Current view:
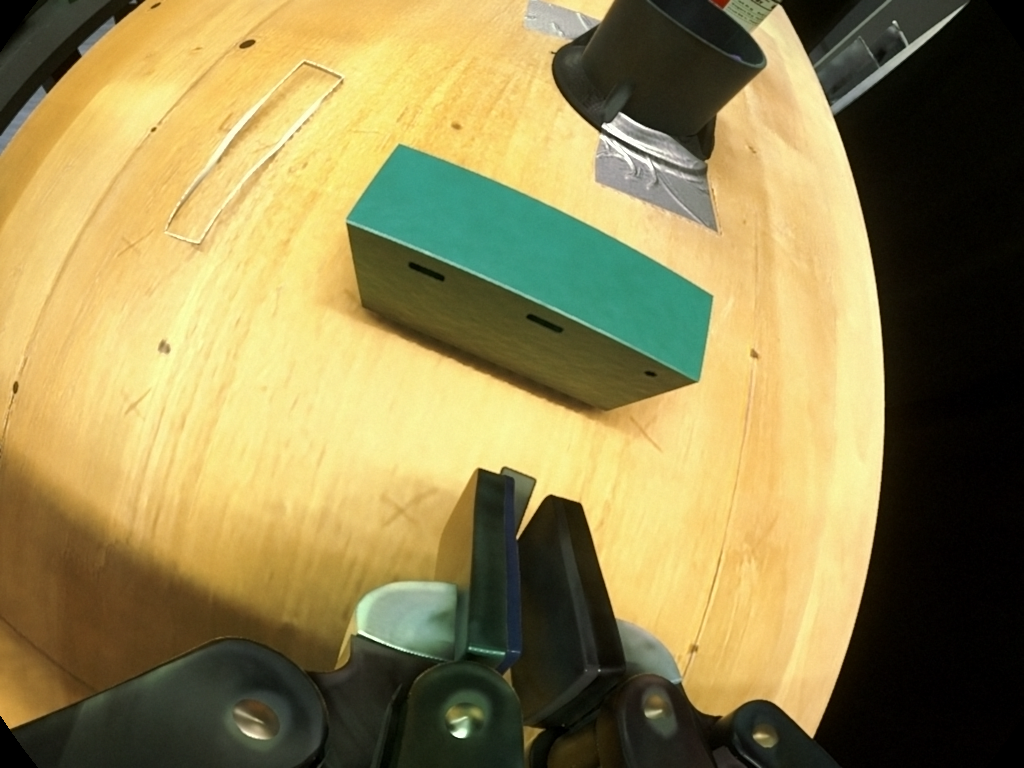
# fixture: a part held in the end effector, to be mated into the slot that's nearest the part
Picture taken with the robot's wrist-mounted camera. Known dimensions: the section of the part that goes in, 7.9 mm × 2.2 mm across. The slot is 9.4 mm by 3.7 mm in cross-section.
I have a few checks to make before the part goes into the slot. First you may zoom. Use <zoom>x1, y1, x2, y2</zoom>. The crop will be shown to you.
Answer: <zoom>420, 280, 680, 540</zoom>
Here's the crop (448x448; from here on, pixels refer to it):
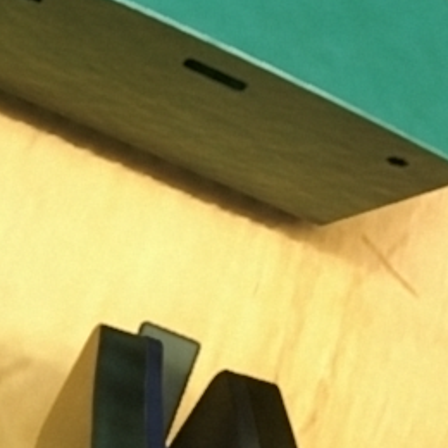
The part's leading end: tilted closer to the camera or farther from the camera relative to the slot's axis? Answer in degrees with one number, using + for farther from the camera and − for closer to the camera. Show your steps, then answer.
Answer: If it were straight, the part would be seen about 85° from end-on
It's seen about 84° from end-on
Its back end leans 85 - 84 = 1° closer to the camera, so its leading end points farther from the camera
Answer: 1
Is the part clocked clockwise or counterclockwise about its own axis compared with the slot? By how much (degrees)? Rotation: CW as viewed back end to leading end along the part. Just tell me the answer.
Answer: 4° counterclockwise
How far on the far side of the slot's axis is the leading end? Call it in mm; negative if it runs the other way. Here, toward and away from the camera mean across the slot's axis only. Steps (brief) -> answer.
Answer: Leading end at [172, 330], slot at [215, 75]
Gap along the axis ≈ 34.6 mm
Pushed straight in, it lands at [257, 82]
Its miss has a component of 7.2 px closer to the camera
Scale that way ≈ 3.19 px/mm
Offset = 7.2 / 3.19 = 2.3 mm
Answer: -2.3
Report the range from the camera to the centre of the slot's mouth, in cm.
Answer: 9.9 cm
